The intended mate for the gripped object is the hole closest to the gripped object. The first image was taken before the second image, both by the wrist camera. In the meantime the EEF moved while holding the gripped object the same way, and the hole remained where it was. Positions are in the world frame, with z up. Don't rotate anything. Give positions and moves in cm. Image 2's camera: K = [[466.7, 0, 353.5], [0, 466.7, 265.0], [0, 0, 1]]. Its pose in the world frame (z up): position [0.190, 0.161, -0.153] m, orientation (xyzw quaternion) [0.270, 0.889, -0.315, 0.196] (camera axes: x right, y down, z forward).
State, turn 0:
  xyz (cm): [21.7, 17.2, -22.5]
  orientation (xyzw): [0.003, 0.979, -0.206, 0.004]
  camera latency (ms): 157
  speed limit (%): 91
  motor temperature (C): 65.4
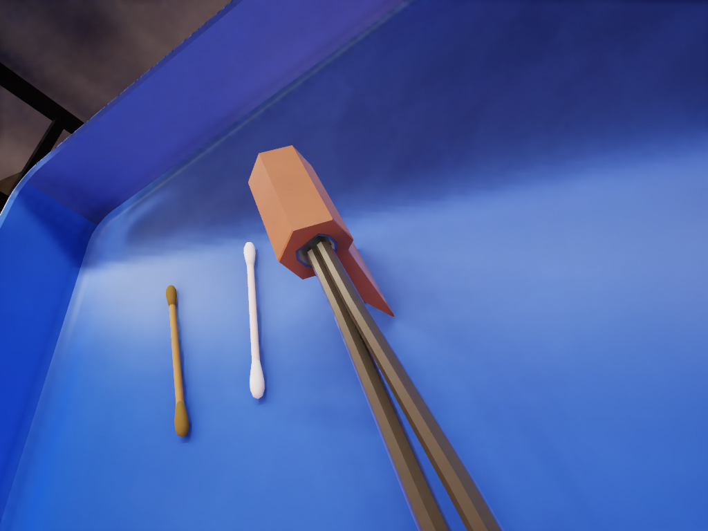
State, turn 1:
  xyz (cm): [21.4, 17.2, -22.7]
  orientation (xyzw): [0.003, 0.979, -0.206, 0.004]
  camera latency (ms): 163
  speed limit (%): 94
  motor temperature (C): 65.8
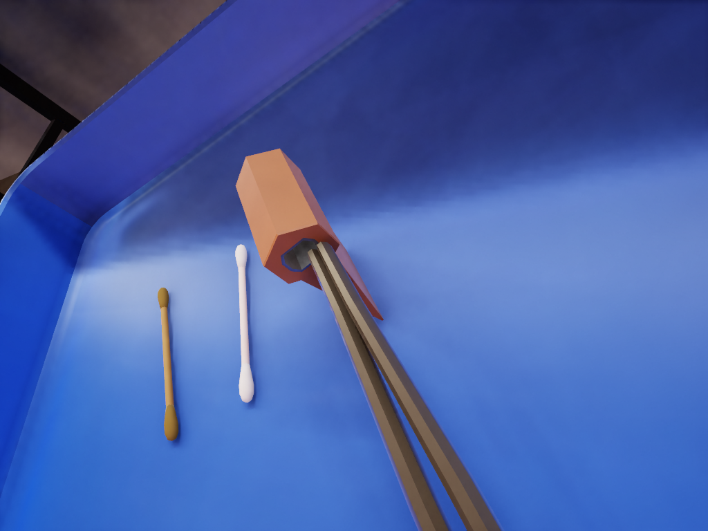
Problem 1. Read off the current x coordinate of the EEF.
21.4 cm
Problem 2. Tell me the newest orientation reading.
[0.003, 0.979, -0.206, 0.004]
